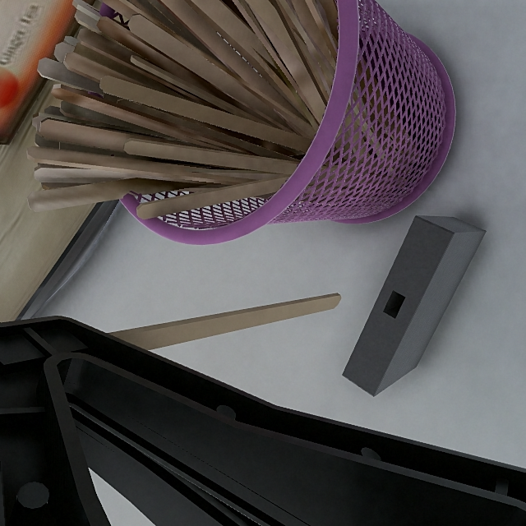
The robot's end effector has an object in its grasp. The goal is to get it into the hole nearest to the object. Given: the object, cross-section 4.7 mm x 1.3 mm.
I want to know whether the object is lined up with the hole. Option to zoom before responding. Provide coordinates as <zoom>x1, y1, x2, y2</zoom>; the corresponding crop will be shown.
<zoom>260, 190, 460, 390</zoom>
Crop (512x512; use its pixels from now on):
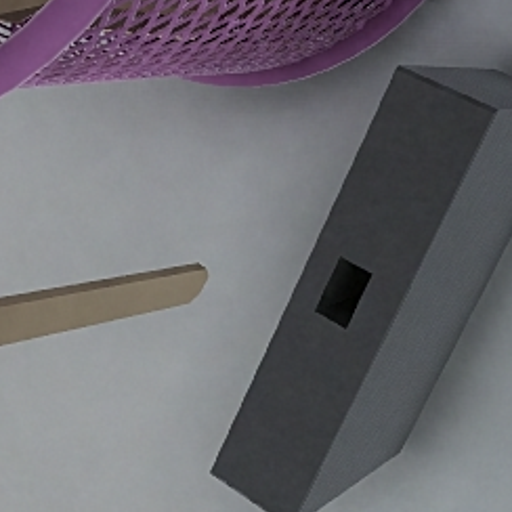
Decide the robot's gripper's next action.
Twist the object 4° anticlockwise, as seen from its back end. Move the object 6.3 mm toward the bottom of the picture and 5.8 mm nearer to the camera. Then slide it straight in.
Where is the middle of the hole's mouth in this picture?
(343, 292)
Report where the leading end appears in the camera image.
(199, 281)
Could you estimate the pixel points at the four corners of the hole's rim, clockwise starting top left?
(340, 256), (372, 274), (346, 329), (314, 311)
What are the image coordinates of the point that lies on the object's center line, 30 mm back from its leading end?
(48, 312)
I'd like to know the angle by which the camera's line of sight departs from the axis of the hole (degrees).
23°
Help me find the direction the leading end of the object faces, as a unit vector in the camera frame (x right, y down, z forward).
[0.60, -0.04, 0.80]
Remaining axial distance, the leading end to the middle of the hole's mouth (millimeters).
24.4 mm
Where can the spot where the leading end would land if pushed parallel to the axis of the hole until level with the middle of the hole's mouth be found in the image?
(286, 258)
